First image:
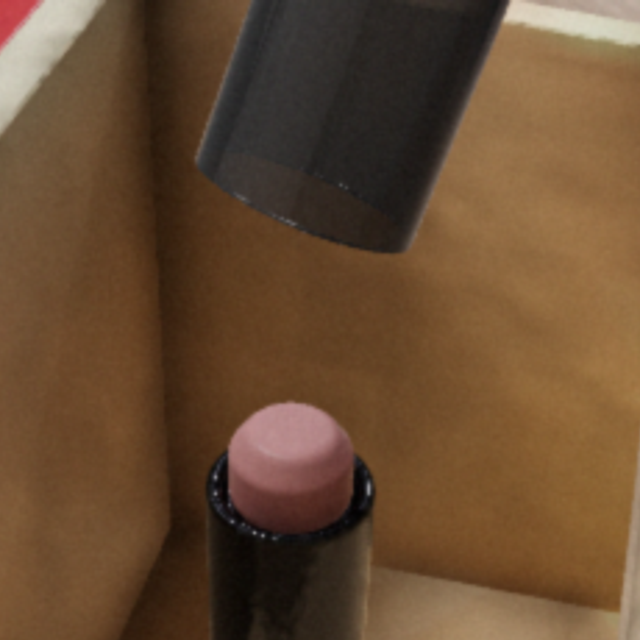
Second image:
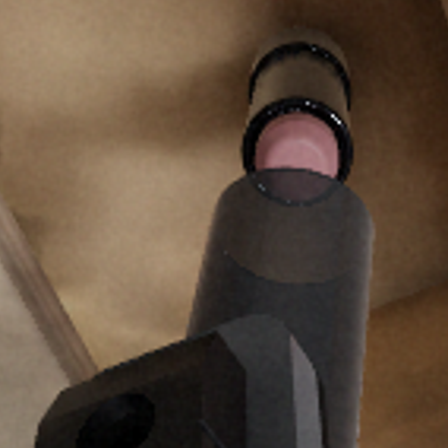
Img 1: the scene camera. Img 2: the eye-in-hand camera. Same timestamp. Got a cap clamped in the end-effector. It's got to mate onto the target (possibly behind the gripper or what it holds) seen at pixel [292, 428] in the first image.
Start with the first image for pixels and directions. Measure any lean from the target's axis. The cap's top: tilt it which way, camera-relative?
Toward the camera.
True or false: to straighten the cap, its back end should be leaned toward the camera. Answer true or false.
true
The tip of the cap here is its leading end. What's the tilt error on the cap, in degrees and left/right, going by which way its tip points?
18° left
